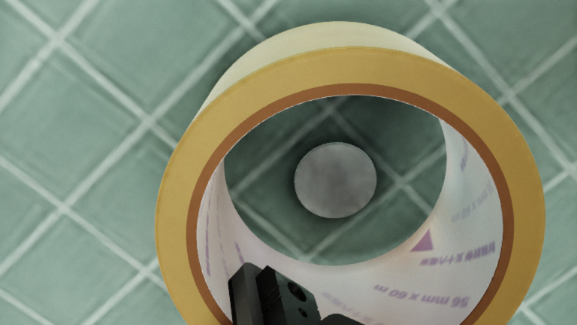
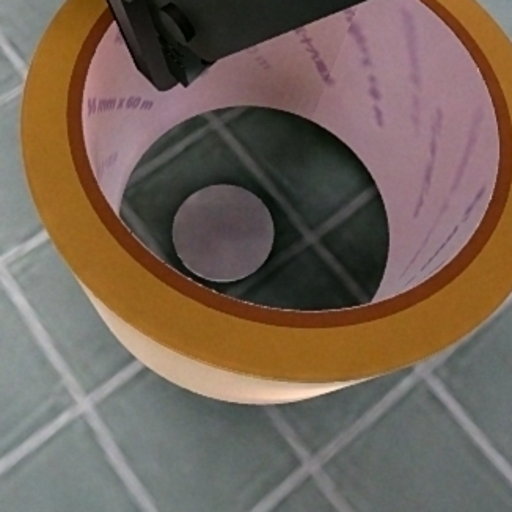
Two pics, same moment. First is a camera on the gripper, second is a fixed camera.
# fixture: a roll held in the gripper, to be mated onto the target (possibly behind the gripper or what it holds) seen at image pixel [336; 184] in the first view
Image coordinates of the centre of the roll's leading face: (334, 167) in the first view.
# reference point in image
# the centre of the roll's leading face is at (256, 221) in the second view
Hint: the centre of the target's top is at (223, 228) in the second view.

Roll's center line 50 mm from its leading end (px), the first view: (347, 236)
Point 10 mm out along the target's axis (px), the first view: (339, 198)
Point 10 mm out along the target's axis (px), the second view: (223, 215)
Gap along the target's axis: 4.8 mm
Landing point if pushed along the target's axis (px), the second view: (255, 227)
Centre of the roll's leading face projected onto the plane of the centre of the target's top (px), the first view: (333, 161)
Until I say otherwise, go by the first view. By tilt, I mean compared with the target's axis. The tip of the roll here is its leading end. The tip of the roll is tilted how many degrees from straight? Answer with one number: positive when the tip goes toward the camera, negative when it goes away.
-5°
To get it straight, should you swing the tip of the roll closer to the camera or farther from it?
closer
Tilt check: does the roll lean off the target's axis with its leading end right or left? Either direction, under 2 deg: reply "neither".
neither
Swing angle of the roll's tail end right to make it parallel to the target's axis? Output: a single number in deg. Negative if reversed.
1
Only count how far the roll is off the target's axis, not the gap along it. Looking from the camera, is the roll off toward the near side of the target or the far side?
Near side
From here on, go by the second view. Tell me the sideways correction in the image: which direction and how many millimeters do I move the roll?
Left, 8.9 mm
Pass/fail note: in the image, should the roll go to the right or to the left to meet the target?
To the left
